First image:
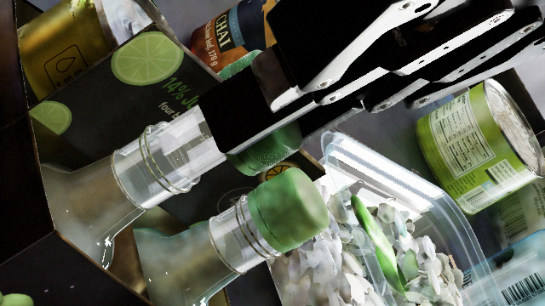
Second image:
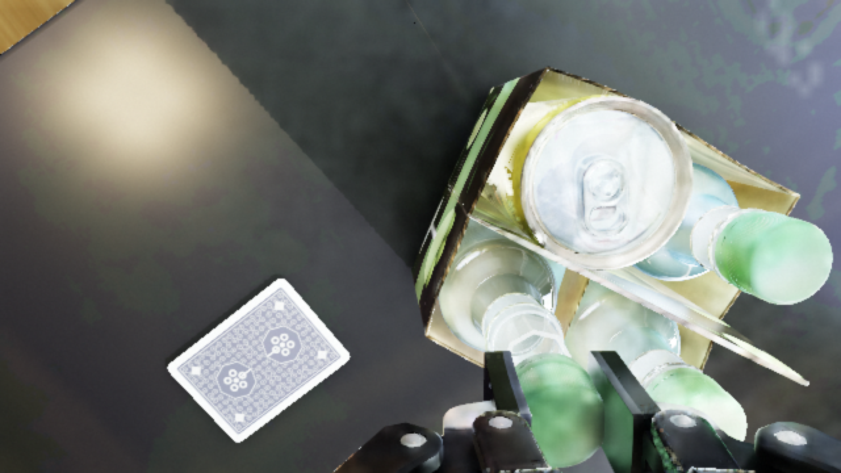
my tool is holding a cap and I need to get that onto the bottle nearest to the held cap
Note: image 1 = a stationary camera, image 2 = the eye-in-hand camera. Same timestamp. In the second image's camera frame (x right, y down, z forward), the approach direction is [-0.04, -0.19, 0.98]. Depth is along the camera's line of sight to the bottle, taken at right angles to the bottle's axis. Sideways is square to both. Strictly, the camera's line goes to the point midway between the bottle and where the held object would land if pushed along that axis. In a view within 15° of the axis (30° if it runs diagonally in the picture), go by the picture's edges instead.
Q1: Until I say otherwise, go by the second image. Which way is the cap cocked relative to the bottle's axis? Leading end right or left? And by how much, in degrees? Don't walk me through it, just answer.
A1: Right, 4 degrees
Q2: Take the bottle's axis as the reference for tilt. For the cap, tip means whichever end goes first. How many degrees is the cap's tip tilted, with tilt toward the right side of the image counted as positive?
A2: 4°
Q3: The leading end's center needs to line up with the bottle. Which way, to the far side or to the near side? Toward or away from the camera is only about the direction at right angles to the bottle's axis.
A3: Near side
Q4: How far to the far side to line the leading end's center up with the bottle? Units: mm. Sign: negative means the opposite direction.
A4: -7
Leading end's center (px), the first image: (235, 142)
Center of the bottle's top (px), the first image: (211, 132)
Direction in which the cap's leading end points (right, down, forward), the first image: [-0.79, 0.46, 0.40]
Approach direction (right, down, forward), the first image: [-0.81, 0.49, 0.33]
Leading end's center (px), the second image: (547, 392)
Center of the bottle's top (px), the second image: (536, 362)
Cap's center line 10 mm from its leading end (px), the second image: (554, 409)
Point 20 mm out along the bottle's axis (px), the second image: (554, 393)
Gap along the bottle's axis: 5 mm
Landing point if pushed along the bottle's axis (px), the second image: (543, 383)
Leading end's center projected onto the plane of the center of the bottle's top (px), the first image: (222, 150)
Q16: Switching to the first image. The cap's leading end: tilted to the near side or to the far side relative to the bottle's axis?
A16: Far side
